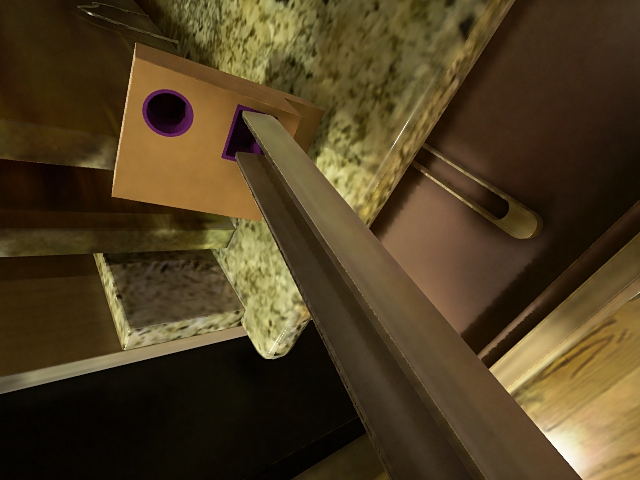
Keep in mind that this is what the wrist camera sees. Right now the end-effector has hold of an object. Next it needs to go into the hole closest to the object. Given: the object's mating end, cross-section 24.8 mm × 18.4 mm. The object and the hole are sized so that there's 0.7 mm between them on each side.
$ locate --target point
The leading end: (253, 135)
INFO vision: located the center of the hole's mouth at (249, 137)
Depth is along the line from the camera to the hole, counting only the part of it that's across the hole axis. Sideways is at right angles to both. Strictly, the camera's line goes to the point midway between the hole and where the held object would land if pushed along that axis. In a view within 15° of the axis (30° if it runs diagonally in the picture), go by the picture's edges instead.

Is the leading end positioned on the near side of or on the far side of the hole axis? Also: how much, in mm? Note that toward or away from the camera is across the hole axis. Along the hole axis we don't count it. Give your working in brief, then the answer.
Leading end at (253, 135), hole at (249, 137)
Gap along the axis ≈ 6.0 mm
Pushed straight in, it lands at (250, 131)
Its miss has a component of 4.7 px to the near side
Scale that way ≈ 1.77 px/mm
Offset = 4.7 / 1.77 = 2.7 mm
Answer: Near side, 2.7 mm
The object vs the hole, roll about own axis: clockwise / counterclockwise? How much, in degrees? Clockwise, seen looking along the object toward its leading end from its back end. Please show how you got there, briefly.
Across its leading end, its midline runs from (238, 133) to (267, 137)
Matched to the hole, that would run from (238, 131) to (267, 139)
So it's rolled about 8° counterclockwise
Answer: Counterclockwise, 8 degrees
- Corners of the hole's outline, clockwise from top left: (239, 109), (274, 120), (258, 163), (225, 154)
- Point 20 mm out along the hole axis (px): (258, 152)
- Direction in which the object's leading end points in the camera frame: [-0.37, -0.58, 0.73]
